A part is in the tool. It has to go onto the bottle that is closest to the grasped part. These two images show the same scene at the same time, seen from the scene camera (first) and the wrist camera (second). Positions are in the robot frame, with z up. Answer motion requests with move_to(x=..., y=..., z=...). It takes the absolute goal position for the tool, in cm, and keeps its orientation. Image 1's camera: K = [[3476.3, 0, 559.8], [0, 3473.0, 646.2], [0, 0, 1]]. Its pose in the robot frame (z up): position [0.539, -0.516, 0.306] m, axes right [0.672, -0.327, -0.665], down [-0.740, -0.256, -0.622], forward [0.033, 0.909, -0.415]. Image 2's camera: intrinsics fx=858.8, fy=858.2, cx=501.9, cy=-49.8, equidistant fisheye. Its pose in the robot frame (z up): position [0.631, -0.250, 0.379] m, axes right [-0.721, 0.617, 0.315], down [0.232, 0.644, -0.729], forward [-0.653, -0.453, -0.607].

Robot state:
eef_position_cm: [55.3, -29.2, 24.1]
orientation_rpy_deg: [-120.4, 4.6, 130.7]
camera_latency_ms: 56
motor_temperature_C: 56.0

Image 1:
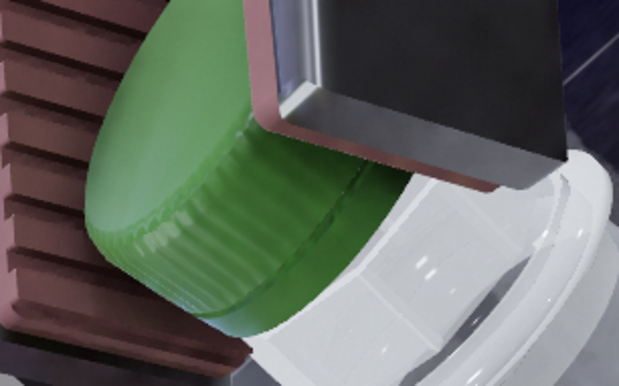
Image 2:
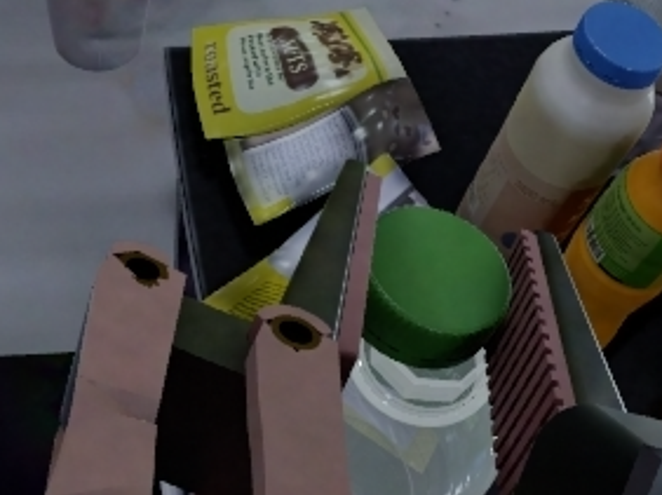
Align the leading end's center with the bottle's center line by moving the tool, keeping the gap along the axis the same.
move_to(x=55.1, y=-28.6, z=24.1)
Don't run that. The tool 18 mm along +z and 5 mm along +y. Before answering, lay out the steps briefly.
Now at [55.3, -29.2, 24.1]
Move by [0.0, 0.5, 1.8]
x: 55.3 + 0.0 = 55.3
y: -29.2 + 0.5 = -28.7
z: 24.1 + 1.8 = 25.9
So: move_to(x=55.3, y=-28.7, z=25.9)
